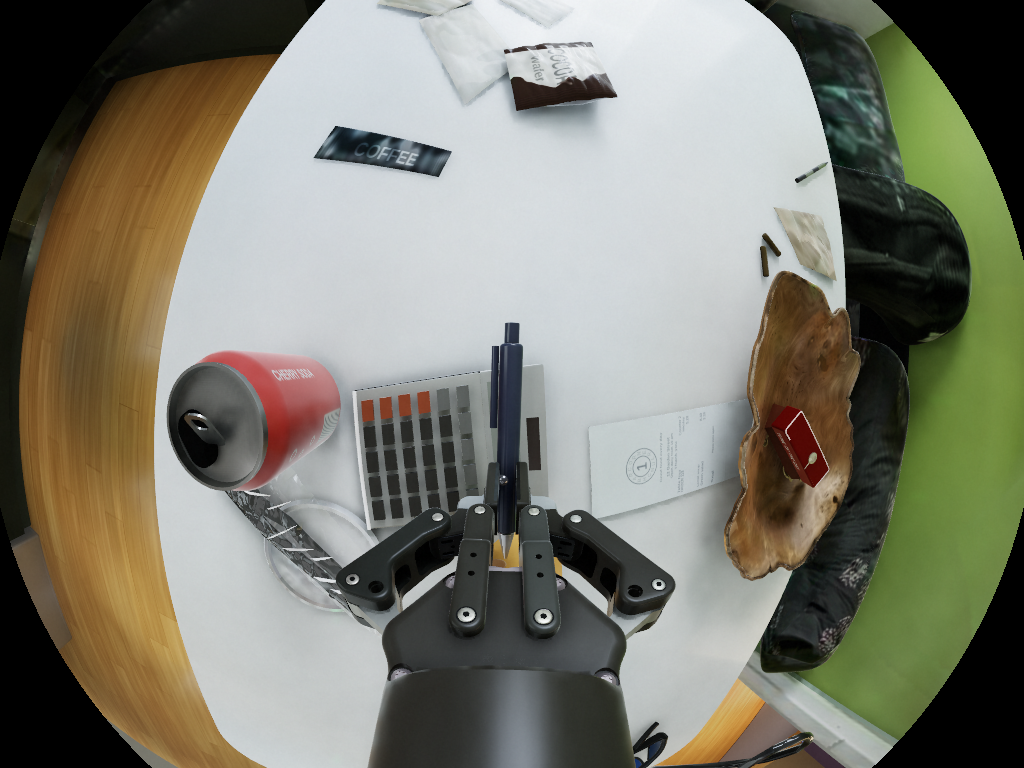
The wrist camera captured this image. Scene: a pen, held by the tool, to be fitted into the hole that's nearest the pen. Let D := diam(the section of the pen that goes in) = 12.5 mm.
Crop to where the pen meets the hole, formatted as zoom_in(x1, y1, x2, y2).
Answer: zoom_in(450, 490, 550, 590)
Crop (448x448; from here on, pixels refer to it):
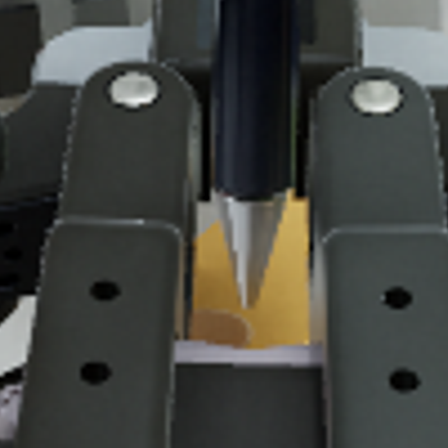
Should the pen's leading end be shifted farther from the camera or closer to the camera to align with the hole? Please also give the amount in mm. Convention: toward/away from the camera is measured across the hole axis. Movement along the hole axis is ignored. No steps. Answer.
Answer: Farther, 3.0 mm
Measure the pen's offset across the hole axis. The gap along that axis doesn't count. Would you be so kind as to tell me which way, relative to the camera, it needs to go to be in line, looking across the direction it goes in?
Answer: Away from the camera
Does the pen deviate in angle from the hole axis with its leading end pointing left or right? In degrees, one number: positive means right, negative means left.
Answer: -7
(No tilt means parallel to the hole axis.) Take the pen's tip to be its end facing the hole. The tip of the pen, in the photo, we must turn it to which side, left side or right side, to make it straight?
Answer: right
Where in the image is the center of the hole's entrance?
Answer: (196, 336)
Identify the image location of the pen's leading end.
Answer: (248, 306)
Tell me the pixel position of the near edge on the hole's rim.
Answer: (199, 364)
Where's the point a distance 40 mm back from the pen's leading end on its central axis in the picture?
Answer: (255, 38)
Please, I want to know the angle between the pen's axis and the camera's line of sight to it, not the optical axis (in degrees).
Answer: 59°
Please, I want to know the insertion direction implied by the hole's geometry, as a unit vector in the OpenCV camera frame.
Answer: [0.09, 0.99, 0.06]
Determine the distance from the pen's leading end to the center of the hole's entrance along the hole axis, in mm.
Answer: 5.9 mm
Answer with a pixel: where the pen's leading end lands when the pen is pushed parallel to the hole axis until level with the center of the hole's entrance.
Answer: (252, 342)
